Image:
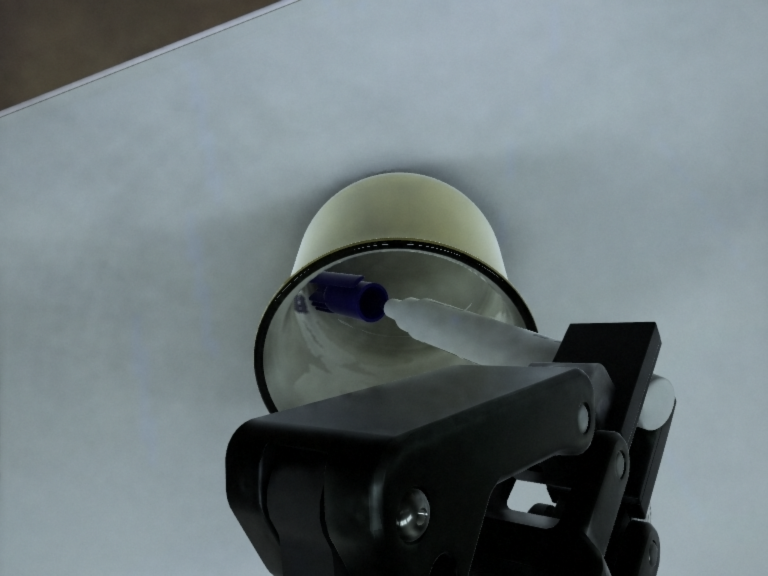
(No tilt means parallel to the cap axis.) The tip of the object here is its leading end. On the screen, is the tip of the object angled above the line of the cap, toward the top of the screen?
Yes
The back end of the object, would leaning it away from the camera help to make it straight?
Yes
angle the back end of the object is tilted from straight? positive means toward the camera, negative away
+4°
